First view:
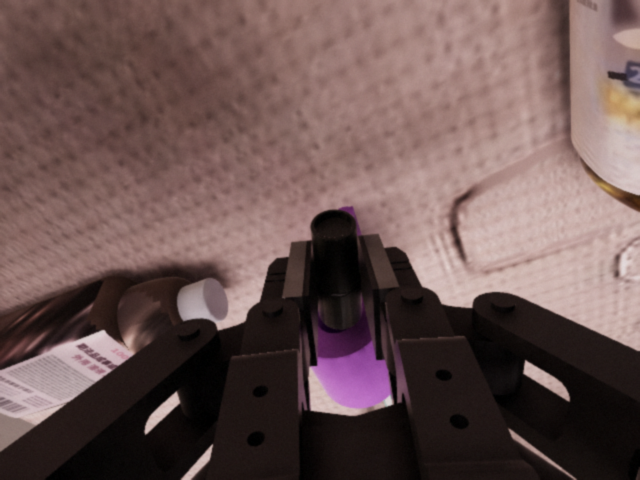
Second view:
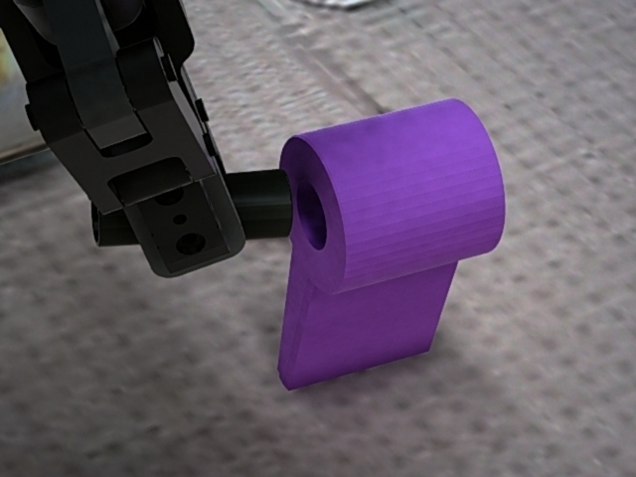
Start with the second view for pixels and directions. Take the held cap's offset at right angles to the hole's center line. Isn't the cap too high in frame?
Yes
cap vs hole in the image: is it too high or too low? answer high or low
high
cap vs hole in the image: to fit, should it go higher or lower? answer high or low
low
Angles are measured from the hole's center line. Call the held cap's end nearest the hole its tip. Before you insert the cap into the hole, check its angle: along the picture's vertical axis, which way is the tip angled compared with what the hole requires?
Down
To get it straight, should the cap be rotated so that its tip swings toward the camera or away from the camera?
Away from the camera
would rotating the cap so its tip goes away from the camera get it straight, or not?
yes
